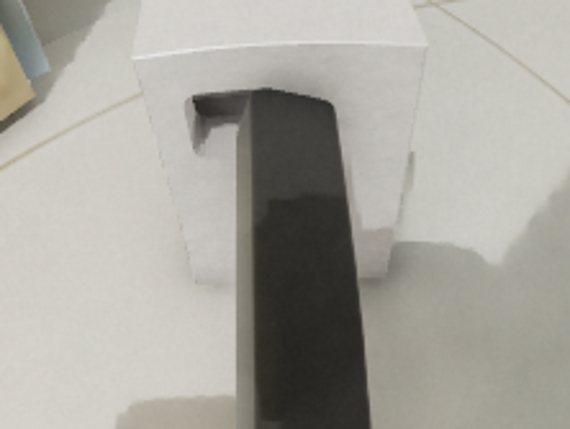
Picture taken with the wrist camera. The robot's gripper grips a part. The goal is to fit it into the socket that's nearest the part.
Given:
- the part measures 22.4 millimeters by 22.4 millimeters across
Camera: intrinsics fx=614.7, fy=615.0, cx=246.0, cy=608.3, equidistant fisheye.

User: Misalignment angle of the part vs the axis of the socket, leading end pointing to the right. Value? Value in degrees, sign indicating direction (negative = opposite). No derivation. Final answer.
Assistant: 1

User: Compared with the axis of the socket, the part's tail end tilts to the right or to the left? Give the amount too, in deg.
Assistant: left, 1°

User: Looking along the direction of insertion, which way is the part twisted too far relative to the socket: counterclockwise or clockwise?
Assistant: clockwise

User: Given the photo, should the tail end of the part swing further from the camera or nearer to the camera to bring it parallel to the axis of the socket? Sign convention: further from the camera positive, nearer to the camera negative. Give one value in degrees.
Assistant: 1

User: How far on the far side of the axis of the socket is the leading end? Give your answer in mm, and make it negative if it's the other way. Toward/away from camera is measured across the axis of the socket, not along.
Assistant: -2

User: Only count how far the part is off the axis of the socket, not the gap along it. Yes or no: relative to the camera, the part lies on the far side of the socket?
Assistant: No

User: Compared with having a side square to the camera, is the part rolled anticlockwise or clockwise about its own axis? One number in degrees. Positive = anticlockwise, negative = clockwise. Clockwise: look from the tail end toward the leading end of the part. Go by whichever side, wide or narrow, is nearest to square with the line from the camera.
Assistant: -19

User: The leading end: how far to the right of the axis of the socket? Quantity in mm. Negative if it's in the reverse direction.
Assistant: 13
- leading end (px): (284, 122)
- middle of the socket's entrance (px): (234, 124)
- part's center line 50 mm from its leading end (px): (293, 258)
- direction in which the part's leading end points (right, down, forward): [-0.01, -0.99, 0.11]
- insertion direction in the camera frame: [-0.02, -0.99, 0.10]
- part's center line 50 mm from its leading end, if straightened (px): (296, 260)
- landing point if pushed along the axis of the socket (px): (283, 116)
